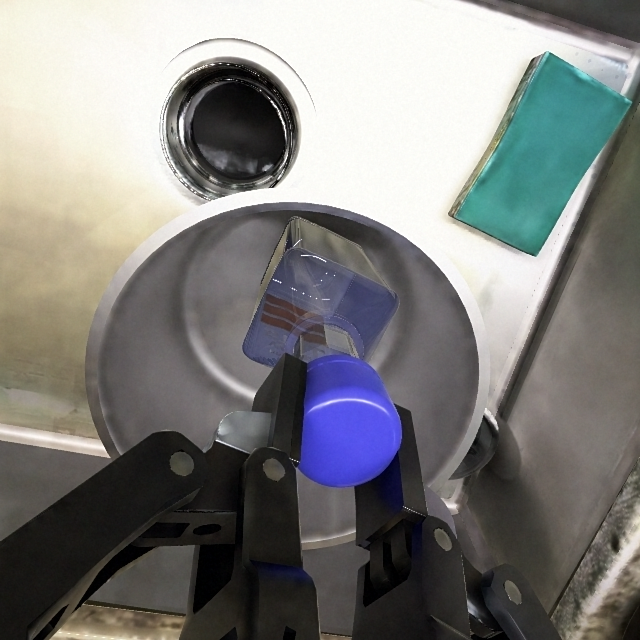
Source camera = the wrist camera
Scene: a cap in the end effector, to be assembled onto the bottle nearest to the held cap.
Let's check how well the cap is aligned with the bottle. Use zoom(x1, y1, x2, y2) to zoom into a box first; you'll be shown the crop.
zoom(270, 290, 470, 490)
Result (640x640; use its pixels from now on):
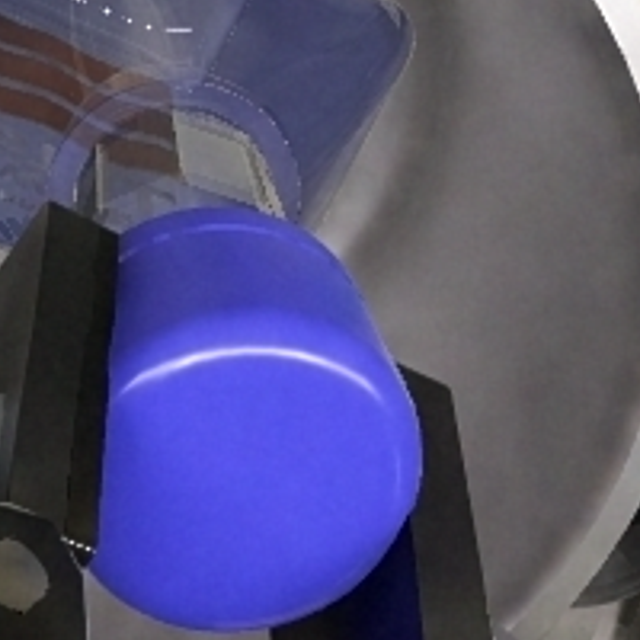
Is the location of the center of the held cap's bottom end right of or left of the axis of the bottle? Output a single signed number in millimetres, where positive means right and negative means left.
+1.0
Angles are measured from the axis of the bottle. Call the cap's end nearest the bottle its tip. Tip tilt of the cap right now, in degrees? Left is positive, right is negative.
+4°
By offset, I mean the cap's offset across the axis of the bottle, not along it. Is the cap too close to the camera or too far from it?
Too close
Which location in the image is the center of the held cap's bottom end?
(207, 357)
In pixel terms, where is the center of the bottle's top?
(185, 278)
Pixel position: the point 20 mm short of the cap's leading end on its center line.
(242, 476)
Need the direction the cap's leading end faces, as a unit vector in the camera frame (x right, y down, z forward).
[-0.11, -0.32, 0.94]
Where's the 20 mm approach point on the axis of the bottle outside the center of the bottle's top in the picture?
(198, 370)
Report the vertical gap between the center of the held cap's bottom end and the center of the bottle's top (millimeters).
22.9 mm
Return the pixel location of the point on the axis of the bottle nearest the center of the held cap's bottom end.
(200, 385)
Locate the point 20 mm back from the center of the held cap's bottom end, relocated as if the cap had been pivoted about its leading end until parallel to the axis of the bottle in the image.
(227, 478)
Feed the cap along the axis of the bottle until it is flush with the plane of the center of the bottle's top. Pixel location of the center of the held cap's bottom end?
(190, 253)
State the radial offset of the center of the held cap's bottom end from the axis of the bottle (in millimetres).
3.1 mm
